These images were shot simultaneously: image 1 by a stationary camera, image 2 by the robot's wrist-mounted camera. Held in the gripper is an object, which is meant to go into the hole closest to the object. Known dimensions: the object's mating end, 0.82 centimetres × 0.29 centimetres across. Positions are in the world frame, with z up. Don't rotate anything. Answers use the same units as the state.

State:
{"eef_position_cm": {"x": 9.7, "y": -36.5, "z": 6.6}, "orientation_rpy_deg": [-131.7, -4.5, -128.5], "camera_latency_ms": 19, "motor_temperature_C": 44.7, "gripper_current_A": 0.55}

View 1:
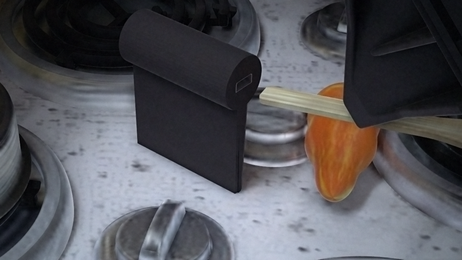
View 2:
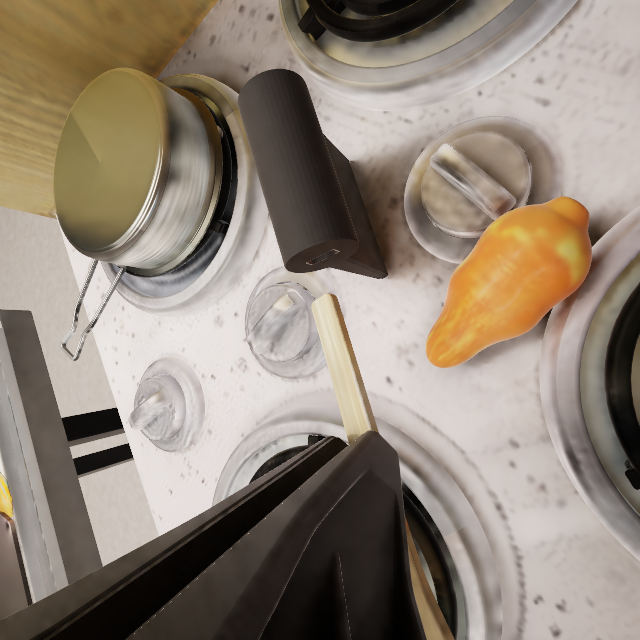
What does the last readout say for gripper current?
0.55 A
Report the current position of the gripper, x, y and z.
{"x": 9.7, "y": -36.5, "z": 6.6}
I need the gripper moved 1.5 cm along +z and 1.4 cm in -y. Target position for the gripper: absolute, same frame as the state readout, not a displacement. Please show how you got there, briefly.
Now at {"x": 9.7, "y": -36.5, "z": 6.6}
Move by {"x": 0.0, "y": -1.4, "z": 1.5}
x: 9.7 + 0.0 = 9.7
y: -36.5 - 1.4 = -37.9
z: 6.6 + 1.5 = 8.1
Answer: {"x": 9.7, "y": -37.9, "z": 8.1}
